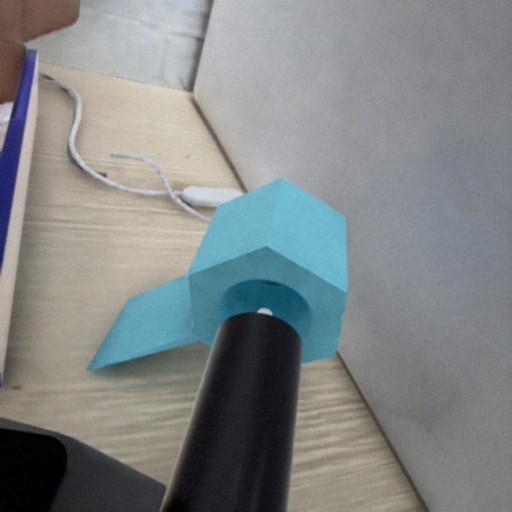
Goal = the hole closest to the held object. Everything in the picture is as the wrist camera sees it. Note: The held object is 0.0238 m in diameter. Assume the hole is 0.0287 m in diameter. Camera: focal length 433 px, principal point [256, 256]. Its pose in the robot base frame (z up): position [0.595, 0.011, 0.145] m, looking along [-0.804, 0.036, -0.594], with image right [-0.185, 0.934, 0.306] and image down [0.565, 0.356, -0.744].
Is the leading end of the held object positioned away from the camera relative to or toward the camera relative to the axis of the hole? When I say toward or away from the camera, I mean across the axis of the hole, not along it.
toward

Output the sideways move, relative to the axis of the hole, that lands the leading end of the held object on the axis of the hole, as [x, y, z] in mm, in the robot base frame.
[0.0, 0.4, -2.4]

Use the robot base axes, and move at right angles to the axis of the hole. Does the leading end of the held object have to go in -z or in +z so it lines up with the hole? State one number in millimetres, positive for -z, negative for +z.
2.4

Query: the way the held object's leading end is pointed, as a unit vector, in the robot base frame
[-1.00, -0.04, 0.01]

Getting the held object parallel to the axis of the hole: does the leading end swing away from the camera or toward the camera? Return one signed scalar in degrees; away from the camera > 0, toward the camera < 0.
1

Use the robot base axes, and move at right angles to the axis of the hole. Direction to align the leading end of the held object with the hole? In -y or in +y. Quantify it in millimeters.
+y, 0.4 mm
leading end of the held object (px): [264, 313]
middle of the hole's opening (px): [264, 317]
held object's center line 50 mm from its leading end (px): [230, 486]
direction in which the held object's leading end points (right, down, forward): [0.15, -0.59, 0.79]
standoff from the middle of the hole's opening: 1.1 mm
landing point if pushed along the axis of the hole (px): [265, 311]
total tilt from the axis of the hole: 1 deg
